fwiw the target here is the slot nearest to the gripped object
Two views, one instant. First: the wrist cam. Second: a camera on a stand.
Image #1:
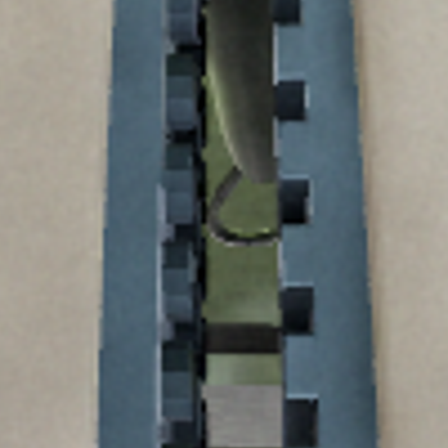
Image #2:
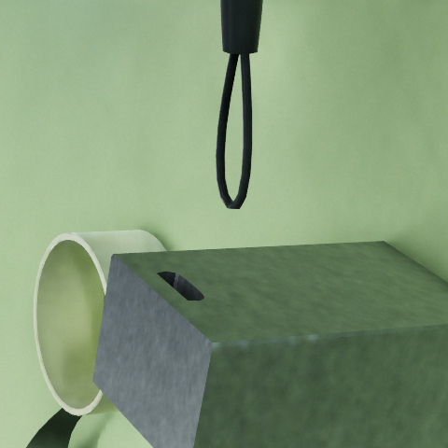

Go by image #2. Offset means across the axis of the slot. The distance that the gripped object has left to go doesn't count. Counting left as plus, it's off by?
-5.3 mm

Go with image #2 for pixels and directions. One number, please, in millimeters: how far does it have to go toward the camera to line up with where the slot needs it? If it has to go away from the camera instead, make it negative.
+2.9 mm

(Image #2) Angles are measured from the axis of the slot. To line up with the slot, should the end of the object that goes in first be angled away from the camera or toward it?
toward

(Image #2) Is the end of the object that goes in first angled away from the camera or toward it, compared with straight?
away

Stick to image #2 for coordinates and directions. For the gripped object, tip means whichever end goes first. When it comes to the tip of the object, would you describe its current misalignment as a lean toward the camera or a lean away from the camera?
Away

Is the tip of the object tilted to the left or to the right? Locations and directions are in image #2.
The tip is tilted to the right.

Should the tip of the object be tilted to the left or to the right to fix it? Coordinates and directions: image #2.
The tip should be tilted to the left.

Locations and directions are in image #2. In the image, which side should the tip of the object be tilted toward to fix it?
Left
